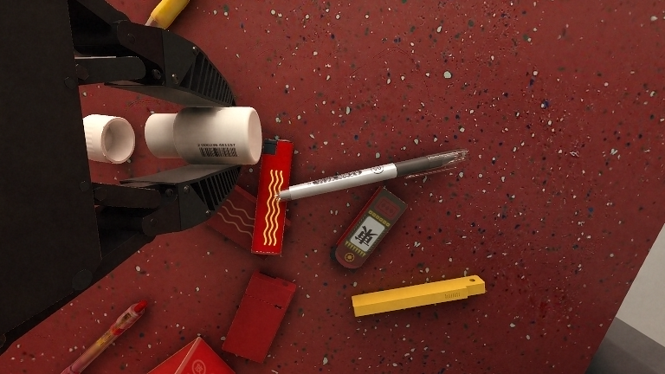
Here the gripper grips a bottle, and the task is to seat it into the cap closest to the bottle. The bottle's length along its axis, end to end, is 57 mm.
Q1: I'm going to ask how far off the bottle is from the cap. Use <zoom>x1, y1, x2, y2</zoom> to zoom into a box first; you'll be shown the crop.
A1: <zoom>0, 0, 360, 360</zoom>
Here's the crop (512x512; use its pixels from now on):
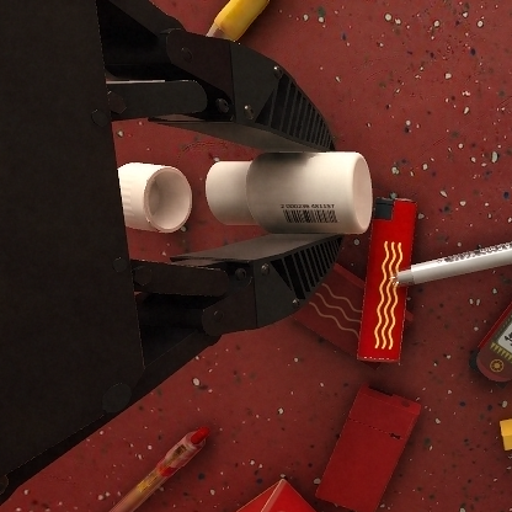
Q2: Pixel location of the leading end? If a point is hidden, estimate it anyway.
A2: (226, 193)
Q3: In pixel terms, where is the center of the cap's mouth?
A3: (169, 200)
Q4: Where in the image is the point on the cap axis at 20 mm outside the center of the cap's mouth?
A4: (214, 205)
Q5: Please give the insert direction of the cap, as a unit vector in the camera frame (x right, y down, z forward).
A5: [-0.99, -0.12, -0.05]
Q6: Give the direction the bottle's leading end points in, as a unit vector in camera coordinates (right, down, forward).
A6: [-1.00, 0.00, -0.01]
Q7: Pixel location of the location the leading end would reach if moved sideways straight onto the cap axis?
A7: (246, 209)
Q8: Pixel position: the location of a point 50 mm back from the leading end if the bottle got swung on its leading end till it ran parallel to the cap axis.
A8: (346, 209)
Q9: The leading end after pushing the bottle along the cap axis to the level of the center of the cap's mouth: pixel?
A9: (141, 182)
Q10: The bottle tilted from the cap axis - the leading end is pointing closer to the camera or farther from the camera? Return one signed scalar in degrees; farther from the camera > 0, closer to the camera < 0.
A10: 1
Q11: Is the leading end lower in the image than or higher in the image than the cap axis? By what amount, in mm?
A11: higher, 5.9 mm
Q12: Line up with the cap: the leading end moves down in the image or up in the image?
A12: down
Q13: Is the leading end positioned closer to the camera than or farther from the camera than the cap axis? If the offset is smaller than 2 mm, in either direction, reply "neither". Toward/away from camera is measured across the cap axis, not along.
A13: closer
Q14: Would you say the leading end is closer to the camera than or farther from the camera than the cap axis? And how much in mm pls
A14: closer, 16.1 mm
